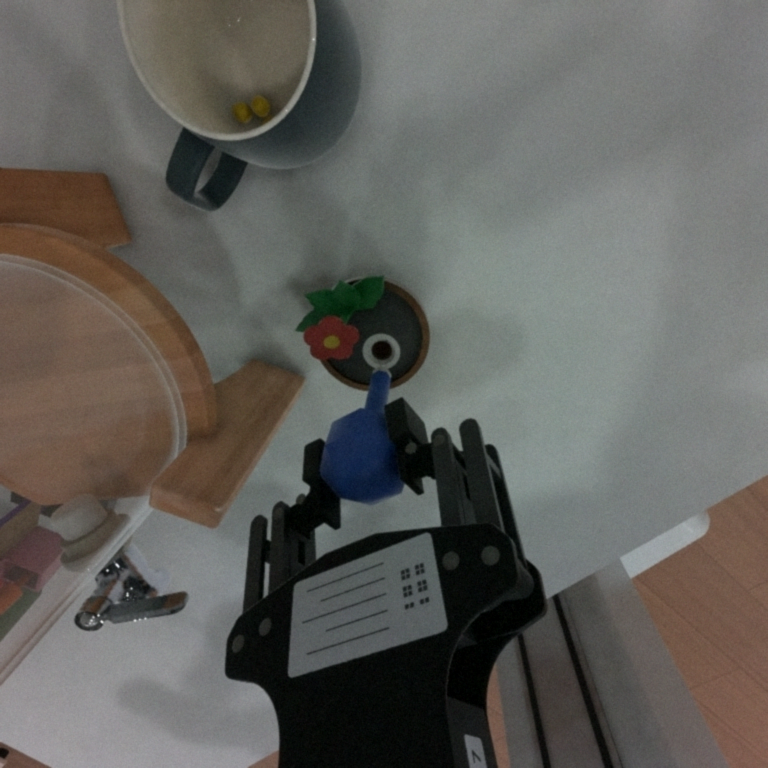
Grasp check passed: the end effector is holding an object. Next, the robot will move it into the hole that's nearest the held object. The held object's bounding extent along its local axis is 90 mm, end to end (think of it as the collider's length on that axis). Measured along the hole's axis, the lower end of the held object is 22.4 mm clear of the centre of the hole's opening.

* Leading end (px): (381, 373)
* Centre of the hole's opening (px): (381, 351)
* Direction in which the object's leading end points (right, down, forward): [0.08, -0.45, 0.89]
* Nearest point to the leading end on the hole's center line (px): (377, 366)
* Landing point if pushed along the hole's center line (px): (385, 358)
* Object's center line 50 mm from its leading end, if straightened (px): (370, 418)
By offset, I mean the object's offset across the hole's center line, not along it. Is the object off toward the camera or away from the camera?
away from the camera
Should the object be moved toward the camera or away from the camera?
toward the camera
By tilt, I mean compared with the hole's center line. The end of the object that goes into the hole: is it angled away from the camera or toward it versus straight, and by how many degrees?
Toward the camera, 2°
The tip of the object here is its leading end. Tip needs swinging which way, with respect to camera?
Away from the camera.
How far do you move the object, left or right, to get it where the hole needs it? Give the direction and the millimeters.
3 mm left
